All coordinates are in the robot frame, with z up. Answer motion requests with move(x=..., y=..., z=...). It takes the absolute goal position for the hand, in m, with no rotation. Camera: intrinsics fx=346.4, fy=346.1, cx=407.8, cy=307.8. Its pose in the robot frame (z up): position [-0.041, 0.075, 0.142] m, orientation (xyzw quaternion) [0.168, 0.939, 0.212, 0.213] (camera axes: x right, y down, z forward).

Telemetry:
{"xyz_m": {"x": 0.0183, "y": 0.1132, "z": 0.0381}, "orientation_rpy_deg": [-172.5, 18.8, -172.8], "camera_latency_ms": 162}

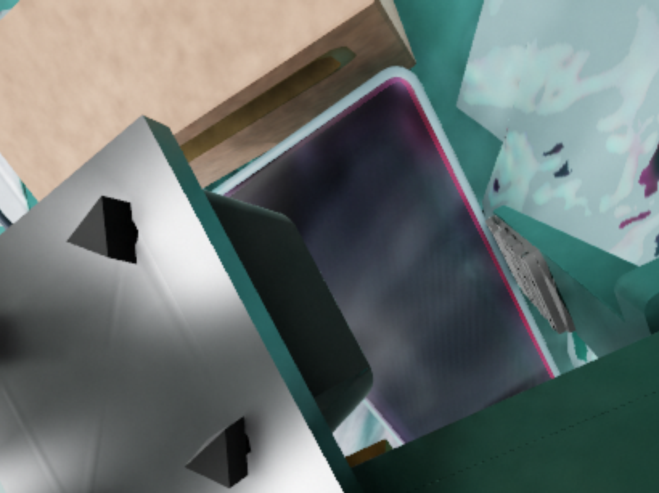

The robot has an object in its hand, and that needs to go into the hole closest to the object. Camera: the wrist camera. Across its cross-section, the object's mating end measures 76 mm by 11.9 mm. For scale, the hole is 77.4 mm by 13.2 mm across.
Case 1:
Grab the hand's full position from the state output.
{"x": 0.0183, "y": 0.1132, "z": 0.0381}
